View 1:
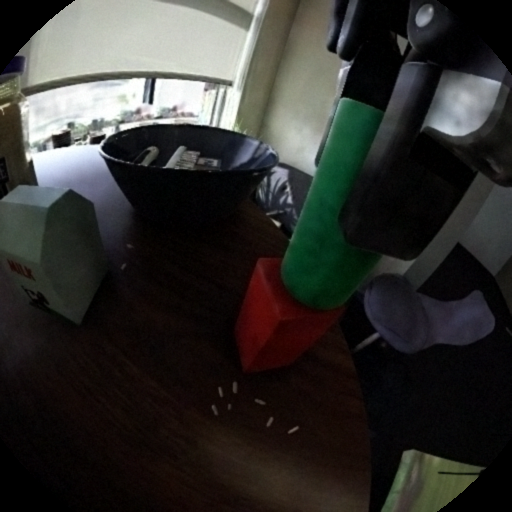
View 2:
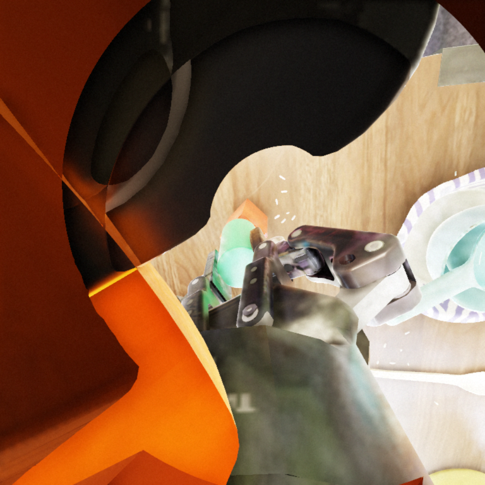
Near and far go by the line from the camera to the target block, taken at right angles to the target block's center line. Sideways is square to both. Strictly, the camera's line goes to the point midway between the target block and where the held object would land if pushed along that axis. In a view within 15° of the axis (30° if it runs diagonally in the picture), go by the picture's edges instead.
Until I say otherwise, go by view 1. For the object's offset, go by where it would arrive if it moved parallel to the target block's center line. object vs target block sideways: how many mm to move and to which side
3.3 mm, left
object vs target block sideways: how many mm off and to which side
3.3 mm, right
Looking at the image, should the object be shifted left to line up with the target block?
Yes
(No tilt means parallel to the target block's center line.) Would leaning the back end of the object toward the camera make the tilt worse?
Yes
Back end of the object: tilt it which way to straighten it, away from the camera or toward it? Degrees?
Away from the camera, 7°
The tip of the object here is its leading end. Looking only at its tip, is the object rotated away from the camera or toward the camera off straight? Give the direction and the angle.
Away from the camera, 7°
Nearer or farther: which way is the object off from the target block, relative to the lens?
Farther
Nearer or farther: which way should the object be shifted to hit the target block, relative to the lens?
Nearer
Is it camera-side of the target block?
No.
